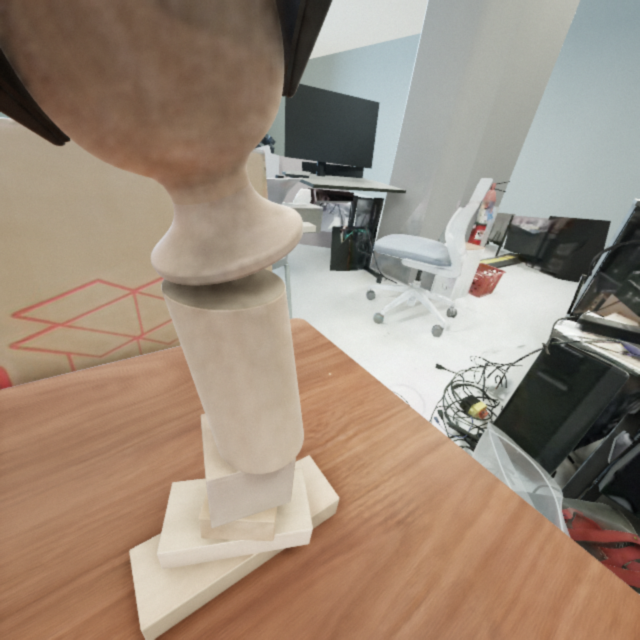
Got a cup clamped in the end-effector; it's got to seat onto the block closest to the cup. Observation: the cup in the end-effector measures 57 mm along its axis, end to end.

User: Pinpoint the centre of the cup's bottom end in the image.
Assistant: [232, 245]
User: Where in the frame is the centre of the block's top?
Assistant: [227, 282]
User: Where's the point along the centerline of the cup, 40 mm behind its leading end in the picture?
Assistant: [163, 60]
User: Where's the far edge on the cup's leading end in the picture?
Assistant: [228, 220]
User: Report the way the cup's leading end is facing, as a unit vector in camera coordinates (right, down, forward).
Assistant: [0.15, 0.75, 0.64]
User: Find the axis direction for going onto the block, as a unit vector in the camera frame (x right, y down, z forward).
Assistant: [-0.12, 0.86, 0.49]
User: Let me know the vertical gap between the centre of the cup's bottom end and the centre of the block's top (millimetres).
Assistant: 7 mm
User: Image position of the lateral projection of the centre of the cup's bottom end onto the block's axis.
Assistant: [226, 255]
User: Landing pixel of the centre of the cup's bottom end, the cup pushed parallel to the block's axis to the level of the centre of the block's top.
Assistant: [232, 270]
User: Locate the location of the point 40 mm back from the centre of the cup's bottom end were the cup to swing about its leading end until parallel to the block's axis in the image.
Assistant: [228, 64]
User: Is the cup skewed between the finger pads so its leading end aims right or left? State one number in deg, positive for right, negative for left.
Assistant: 0
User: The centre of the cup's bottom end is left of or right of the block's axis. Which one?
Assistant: right
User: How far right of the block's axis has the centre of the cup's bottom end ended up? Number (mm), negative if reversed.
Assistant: +2
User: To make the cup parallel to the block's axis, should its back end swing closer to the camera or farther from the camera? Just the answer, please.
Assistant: farther
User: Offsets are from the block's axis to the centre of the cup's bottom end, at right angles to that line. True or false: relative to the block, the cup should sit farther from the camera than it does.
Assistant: False
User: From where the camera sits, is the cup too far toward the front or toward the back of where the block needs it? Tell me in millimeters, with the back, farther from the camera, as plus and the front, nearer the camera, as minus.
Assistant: +9 mm
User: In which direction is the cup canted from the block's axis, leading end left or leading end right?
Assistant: right
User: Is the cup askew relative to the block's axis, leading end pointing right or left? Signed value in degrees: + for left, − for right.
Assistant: -18
